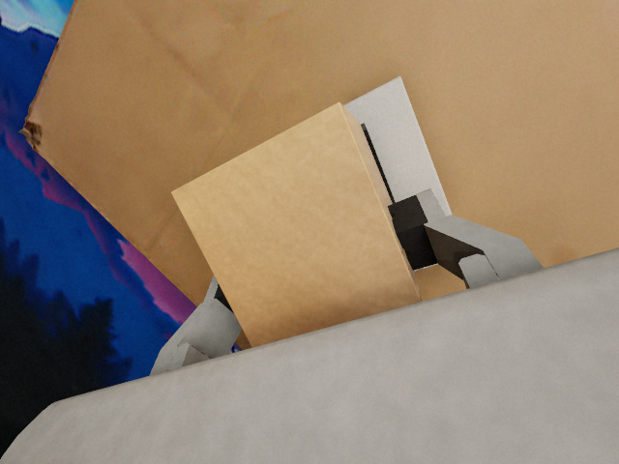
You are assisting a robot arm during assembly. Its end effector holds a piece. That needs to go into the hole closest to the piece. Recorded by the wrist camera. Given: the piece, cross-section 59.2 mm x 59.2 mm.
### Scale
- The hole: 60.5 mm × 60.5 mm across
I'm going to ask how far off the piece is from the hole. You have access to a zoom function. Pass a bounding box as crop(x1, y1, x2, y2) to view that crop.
crop(190, 50, 460, 320)
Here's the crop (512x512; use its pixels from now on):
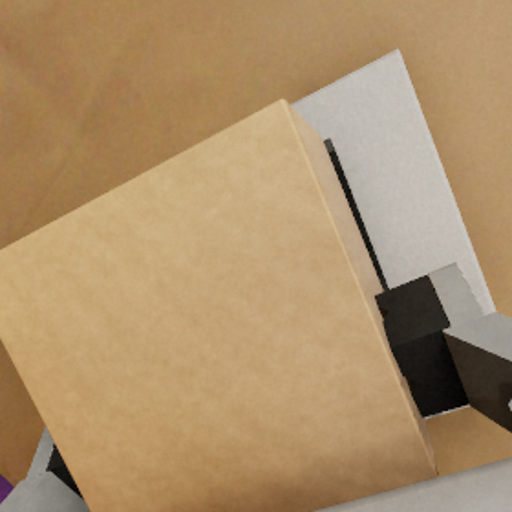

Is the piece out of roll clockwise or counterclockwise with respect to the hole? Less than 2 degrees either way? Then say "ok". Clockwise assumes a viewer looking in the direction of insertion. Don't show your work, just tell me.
ok

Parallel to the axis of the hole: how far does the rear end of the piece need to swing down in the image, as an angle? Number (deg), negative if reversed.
-3

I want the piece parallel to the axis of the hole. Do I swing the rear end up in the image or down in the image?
up

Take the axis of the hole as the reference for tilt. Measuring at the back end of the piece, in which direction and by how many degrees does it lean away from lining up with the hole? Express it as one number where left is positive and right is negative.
-2°
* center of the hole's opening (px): (266, 294)
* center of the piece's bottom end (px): (257, 297)
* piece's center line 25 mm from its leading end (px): (235, 319)
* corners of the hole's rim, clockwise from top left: (129, 235), (330, 137), (416, 360), (212, 428)
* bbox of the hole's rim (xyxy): [129, 137, 416, 428]
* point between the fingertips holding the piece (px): (245, 368)
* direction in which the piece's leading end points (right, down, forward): [0.24, -0.26, 0.93]
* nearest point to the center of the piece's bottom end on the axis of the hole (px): (260, 298)
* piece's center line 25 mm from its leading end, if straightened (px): (232, 312)
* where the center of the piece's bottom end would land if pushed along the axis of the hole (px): (264, 293)
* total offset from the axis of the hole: 0.7 mm
